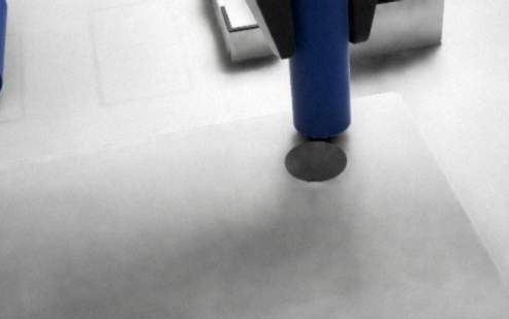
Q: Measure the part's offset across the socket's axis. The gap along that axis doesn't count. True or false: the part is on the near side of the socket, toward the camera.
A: False
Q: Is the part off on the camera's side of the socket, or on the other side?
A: the other side
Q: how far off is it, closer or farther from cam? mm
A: farther, 13.1 mm
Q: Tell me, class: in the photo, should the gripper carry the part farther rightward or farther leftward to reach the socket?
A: It should carry it farther leftward.
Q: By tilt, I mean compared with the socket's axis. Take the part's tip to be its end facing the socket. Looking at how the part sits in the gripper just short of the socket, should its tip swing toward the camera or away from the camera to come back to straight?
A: Its tip should swing 4° away from the camera.
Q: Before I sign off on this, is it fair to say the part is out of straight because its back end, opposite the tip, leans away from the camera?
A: Yes
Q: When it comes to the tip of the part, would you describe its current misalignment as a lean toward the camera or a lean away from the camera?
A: Toward
